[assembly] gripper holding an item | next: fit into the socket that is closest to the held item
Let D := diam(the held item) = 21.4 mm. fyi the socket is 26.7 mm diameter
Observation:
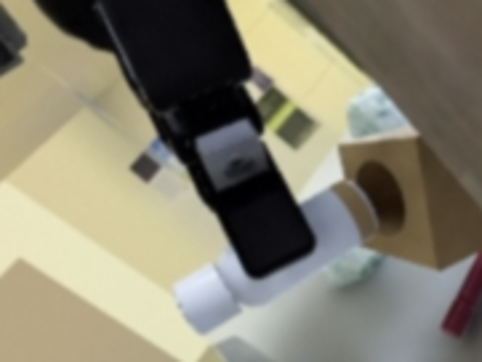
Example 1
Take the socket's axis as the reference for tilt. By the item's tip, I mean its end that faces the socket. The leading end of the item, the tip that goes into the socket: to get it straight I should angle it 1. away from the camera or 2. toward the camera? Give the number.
1
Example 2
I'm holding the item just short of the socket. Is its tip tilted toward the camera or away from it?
Toward the camera.
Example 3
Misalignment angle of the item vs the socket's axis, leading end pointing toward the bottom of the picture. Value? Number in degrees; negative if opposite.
-11
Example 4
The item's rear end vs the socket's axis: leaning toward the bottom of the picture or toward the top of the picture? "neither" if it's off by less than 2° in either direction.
down
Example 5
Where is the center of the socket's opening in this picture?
(378, 199)
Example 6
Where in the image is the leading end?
(361, 205)
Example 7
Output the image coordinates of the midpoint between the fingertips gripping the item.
(284, 273)
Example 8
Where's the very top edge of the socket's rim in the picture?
(365, 161)
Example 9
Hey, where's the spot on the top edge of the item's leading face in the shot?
(345, 178)
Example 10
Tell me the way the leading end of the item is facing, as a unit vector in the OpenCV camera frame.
[0.84, -0.50, 0.23]
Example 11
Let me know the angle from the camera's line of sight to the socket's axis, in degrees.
57°
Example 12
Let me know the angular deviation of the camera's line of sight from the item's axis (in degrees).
72°
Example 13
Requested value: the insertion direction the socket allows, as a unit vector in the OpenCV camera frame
[0.85, -0.30, 0.43]
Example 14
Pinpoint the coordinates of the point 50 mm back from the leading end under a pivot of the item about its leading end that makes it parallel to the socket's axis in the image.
(214, 257)
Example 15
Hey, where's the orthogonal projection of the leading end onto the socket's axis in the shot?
(361, 205)
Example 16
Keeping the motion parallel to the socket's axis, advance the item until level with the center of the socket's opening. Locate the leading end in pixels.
(378, 199)
